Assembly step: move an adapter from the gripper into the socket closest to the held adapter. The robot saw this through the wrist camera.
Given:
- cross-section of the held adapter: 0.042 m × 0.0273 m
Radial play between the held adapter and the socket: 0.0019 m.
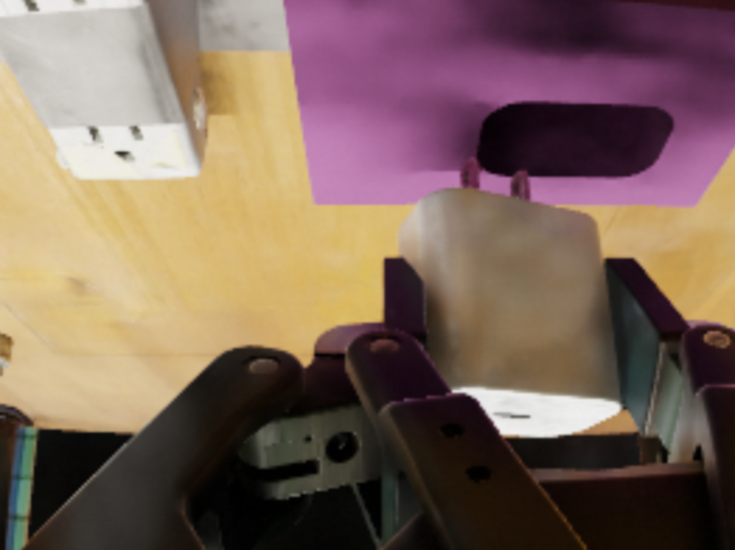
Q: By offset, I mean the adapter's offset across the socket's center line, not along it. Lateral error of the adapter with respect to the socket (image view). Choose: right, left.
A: Left

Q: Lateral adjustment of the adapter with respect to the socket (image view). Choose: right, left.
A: Right

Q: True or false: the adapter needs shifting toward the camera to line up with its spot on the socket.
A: False

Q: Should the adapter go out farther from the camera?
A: Yes

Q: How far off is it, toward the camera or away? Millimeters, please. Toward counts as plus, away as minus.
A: +6 mm

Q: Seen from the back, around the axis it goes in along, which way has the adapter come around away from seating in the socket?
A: Clockwise

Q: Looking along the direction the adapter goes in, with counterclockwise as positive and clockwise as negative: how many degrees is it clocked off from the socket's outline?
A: -20°

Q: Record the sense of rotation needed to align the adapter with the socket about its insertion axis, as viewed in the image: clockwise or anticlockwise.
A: anticlockwise

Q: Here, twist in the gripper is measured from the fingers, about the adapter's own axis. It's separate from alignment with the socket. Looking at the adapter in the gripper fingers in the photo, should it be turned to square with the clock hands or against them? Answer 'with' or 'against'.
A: against

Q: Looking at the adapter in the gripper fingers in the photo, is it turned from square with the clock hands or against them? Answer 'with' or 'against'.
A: with
